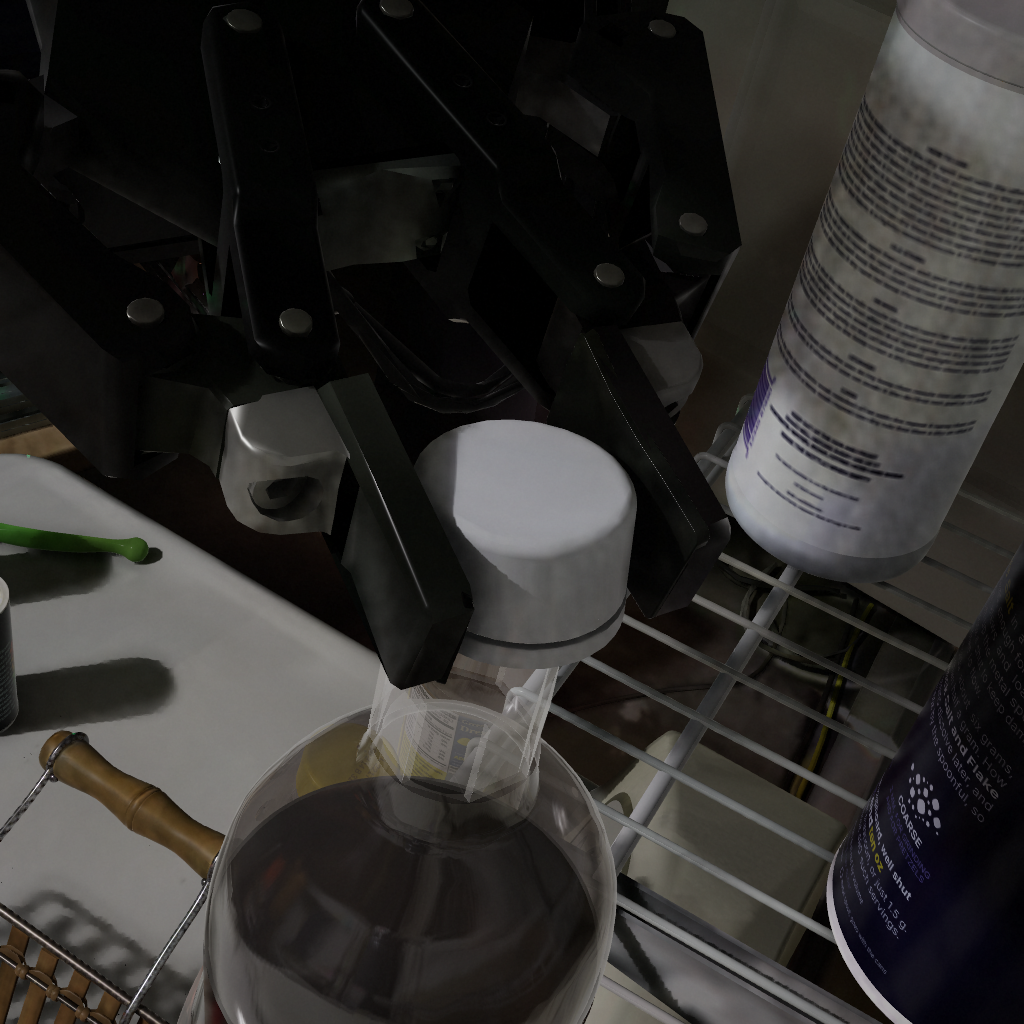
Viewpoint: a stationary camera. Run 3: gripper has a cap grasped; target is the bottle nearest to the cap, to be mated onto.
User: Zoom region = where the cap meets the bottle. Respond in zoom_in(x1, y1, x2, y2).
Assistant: zoom_in(260, 320, 720, 780)
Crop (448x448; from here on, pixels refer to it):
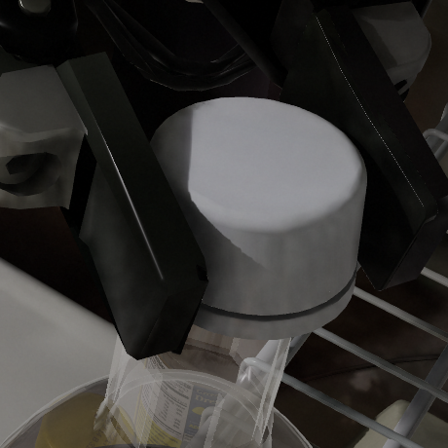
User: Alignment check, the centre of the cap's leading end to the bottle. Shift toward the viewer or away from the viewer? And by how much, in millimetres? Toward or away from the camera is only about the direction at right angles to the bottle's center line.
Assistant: Toward, 4 mm
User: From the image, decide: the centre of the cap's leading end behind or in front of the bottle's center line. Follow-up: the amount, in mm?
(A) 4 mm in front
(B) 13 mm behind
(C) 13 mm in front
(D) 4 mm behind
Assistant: D
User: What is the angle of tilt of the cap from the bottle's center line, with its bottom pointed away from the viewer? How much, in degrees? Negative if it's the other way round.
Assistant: -5
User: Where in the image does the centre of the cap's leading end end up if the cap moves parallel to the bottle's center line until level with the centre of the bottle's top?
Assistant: (234, 312)
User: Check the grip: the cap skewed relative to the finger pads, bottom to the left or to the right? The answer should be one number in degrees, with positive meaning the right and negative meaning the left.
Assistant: -1
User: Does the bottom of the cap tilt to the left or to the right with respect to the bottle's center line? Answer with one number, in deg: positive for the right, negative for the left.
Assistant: 5
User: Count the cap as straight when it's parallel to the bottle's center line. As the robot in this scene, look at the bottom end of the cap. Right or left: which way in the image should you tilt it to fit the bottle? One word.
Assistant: left
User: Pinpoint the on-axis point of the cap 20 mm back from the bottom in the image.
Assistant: (261, 155)
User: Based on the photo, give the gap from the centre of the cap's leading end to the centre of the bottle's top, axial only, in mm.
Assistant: 10 mm
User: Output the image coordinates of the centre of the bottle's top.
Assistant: (207, 326)
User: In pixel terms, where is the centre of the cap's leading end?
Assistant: (246, 267)
